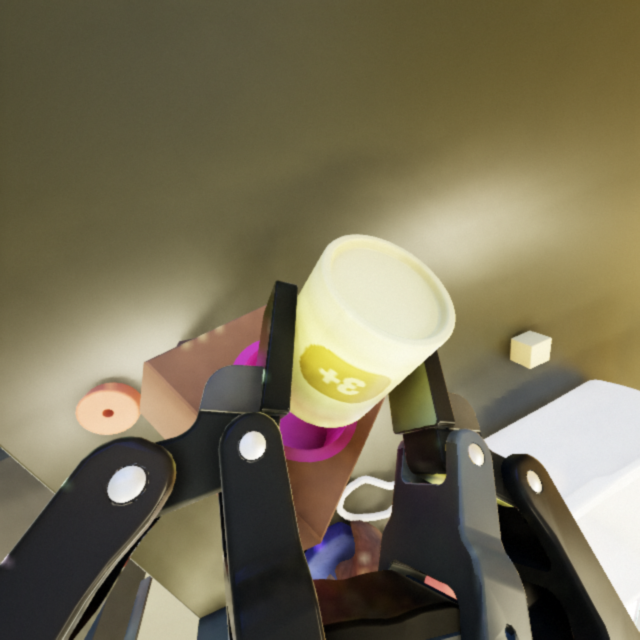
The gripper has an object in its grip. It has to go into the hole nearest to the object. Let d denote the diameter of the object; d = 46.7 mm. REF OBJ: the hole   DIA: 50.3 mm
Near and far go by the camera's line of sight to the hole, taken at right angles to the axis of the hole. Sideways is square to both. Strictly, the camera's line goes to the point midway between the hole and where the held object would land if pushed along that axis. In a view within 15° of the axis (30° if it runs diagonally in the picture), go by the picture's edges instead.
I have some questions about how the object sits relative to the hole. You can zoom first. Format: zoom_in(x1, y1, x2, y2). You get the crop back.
zoom_in(120, 120, 460, 460)
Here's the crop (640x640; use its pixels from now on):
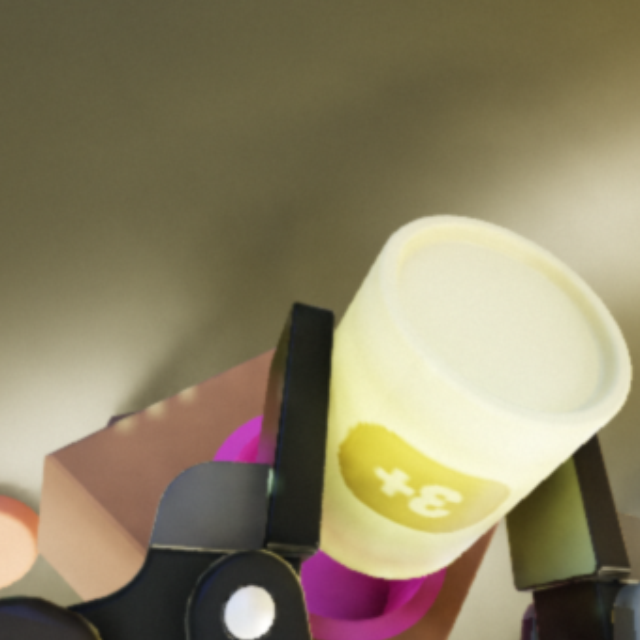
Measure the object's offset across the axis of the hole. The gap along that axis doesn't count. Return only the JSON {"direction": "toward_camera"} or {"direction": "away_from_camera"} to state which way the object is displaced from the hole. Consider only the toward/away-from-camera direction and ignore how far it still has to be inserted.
{"direction": "away_from_camera"}
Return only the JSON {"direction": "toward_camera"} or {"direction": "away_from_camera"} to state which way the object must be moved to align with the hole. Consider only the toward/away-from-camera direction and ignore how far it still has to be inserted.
{"direction": "toward_camera"}
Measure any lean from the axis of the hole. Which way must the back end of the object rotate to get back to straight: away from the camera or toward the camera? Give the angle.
Away from the camera, 14°
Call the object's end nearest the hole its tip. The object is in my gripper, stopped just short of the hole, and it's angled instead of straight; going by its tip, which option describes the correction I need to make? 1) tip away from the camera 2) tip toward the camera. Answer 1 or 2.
2
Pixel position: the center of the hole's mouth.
(337, 505)
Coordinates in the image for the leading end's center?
(386, 462)
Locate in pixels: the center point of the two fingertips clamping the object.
(425, 357)
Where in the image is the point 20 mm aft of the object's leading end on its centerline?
(425, 414)
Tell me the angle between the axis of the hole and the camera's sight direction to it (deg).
41
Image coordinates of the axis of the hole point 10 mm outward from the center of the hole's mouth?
(355, 480)
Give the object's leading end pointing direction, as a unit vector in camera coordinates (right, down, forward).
[-0.33, 0.57, 0.75]
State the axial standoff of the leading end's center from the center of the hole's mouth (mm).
17.2
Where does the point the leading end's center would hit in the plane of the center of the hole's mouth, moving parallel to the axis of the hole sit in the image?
(352, 506)
